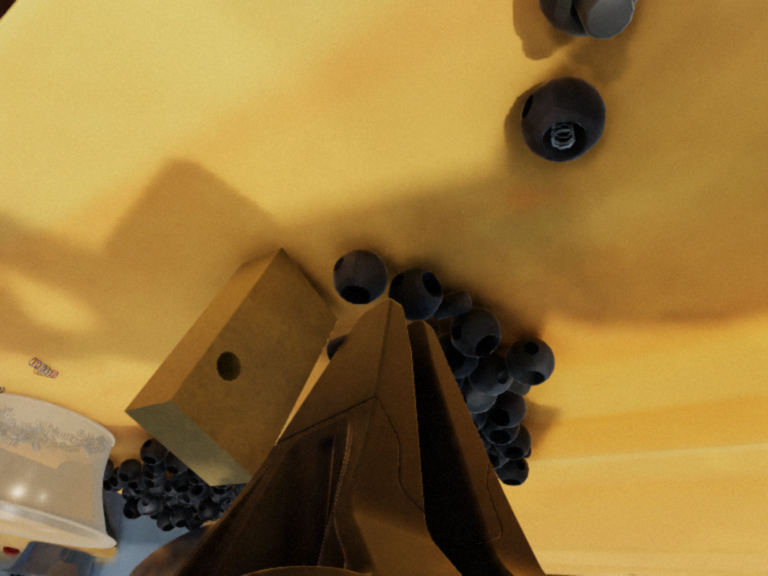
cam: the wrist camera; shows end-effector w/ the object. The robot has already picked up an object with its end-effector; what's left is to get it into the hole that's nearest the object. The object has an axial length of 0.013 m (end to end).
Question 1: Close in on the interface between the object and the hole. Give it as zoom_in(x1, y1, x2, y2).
zoom_in(180, 290, 360, 470)
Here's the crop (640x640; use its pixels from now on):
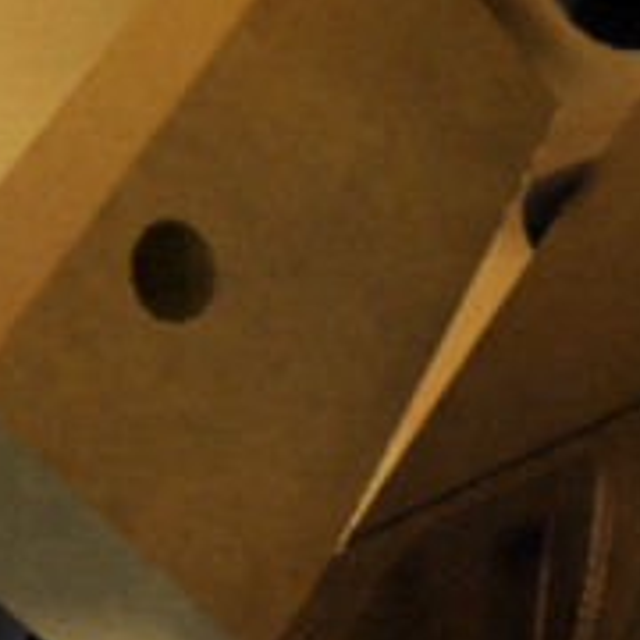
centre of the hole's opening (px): (174, 271)
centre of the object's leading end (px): (553, 227)
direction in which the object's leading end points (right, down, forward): [-0.82, 0.34, 0.46]
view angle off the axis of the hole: 40°
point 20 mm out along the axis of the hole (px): (352, 224)
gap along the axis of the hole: 35.3 mm
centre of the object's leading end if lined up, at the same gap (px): (508, 184)
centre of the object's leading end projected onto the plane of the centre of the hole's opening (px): (219, 307)
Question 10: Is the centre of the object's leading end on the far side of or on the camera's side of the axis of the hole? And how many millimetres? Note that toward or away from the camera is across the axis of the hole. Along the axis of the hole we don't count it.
far side, 3.7 mm
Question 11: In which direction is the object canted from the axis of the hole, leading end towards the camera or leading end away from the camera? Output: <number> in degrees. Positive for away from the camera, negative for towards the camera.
-4
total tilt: 6°
